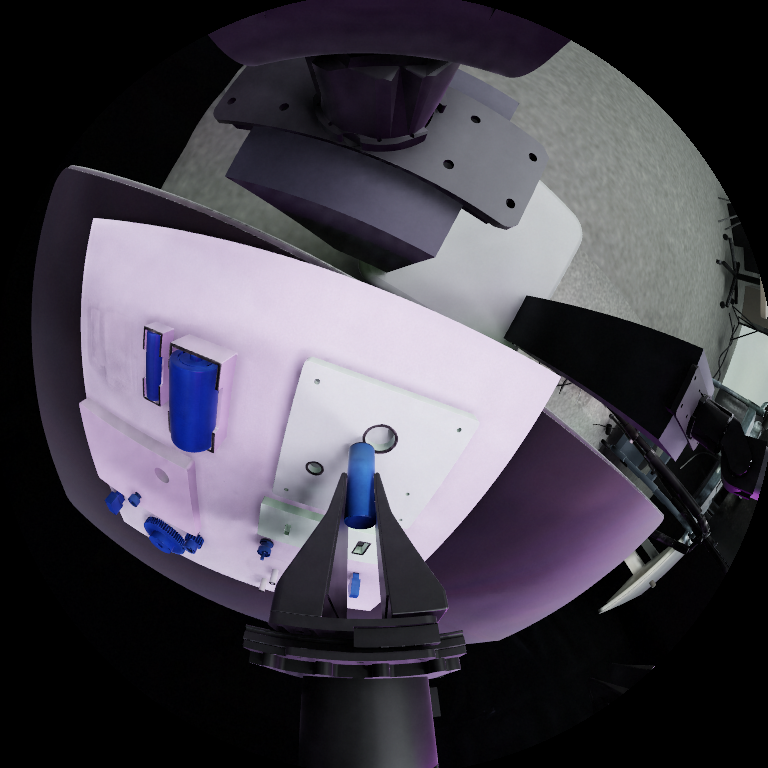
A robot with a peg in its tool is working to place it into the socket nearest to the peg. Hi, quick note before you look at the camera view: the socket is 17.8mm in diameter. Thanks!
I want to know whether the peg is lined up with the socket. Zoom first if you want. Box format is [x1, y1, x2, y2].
[280, 390, 440, 550]
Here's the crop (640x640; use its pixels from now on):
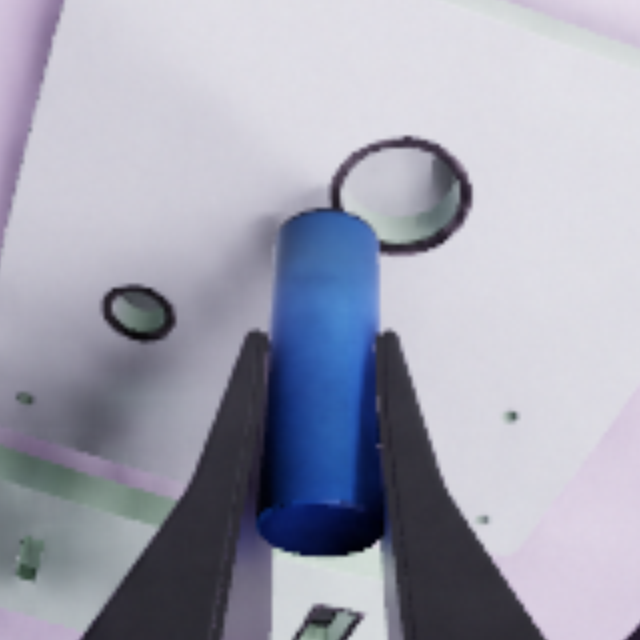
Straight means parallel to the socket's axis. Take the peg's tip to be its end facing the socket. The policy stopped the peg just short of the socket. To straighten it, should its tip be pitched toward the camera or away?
Its tip should be pitched away from the camera.
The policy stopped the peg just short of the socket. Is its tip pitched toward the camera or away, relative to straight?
Its tip is pitched toward the camera.
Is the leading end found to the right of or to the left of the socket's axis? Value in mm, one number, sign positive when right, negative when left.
-11
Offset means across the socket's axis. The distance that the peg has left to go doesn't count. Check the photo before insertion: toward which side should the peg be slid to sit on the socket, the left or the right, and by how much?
The right, 11 mm
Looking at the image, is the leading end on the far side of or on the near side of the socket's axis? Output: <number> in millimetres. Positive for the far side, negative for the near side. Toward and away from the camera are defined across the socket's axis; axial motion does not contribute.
7
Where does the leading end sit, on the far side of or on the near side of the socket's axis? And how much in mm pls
7 mm to the far side
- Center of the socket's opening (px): (401, 197)
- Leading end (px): (326, 242)
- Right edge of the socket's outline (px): (460, 197)
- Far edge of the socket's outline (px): (400, 245)
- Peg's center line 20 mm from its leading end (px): (324, 345)
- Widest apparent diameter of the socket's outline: 119 px
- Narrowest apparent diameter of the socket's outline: 97 px
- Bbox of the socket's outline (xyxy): [341, 148, 460, 245]
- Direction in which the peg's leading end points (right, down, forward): [-0.04, -0.55, 0.84]
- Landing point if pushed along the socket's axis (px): (327, 233)
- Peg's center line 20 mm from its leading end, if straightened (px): (323, 327)
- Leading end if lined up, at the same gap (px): (401, 206)
